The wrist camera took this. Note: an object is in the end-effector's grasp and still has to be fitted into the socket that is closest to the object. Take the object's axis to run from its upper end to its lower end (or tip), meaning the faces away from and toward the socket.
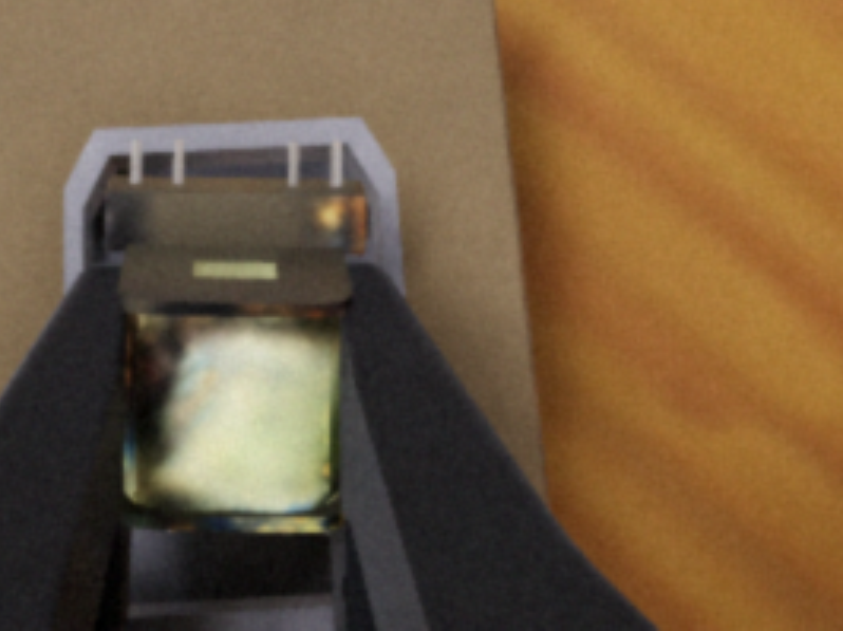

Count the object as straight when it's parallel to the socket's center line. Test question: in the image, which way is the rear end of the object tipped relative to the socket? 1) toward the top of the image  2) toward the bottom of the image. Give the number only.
2
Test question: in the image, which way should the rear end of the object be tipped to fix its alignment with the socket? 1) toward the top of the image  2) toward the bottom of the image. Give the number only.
1
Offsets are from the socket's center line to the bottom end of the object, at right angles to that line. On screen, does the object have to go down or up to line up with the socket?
Down
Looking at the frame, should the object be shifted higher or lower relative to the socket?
Lower
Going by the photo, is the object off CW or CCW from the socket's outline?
It's off 4° CW.
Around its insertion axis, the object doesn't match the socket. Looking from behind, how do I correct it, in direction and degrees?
Counter-clockwise by 4°
